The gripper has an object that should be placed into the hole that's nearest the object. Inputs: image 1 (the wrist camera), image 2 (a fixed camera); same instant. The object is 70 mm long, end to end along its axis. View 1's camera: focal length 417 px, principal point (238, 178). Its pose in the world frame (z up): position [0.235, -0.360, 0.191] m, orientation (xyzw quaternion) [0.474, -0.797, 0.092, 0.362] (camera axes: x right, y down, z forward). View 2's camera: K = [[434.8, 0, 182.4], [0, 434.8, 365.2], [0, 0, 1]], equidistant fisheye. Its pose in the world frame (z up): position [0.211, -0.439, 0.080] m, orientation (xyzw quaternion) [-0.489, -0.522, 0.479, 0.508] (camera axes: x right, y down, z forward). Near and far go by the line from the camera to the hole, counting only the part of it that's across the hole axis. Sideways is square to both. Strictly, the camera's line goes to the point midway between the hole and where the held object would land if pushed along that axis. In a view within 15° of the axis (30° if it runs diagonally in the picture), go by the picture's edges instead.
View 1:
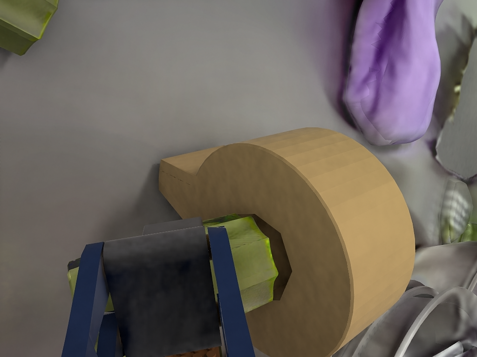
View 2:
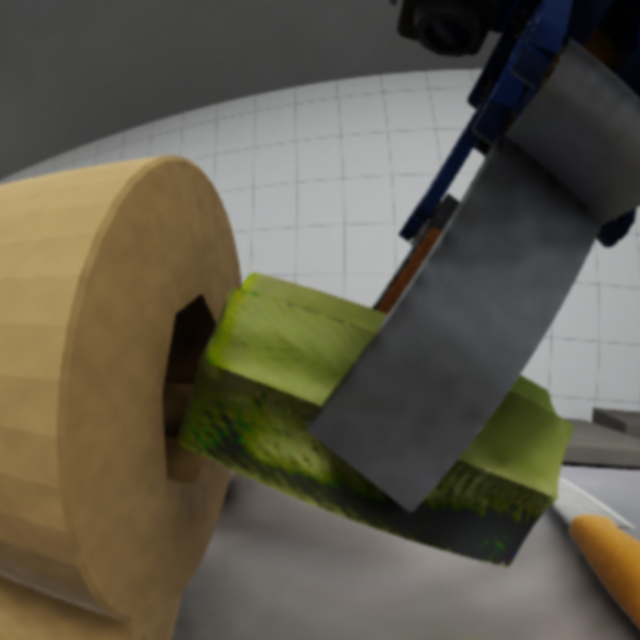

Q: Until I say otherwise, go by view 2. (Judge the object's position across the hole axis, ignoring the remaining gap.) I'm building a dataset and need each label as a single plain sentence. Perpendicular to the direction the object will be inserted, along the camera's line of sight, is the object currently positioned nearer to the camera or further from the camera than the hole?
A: It is positioned nearer to the camera.

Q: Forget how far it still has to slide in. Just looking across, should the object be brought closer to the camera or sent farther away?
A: farther away

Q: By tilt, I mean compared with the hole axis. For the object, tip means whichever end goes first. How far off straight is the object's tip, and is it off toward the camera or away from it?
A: 6°, toward the camera
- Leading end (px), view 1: (256, 254)
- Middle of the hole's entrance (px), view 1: (254, 255)
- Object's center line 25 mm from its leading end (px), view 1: (199, 273)
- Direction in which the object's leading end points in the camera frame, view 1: [0.90, -0.23, 0.37]
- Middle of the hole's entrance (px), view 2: (197, 393)
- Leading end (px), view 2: (217, 362)
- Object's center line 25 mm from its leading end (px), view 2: (333, 407)
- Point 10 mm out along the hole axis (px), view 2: (241, 397)
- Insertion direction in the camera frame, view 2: [-0.94, -0.07, 0.34]
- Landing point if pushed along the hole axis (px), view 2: (191, 361)
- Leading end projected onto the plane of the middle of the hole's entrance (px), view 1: (265, 249)

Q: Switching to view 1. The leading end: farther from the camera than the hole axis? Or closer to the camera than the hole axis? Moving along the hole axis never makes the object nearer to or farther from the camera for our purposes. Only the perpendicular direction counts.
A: Closer
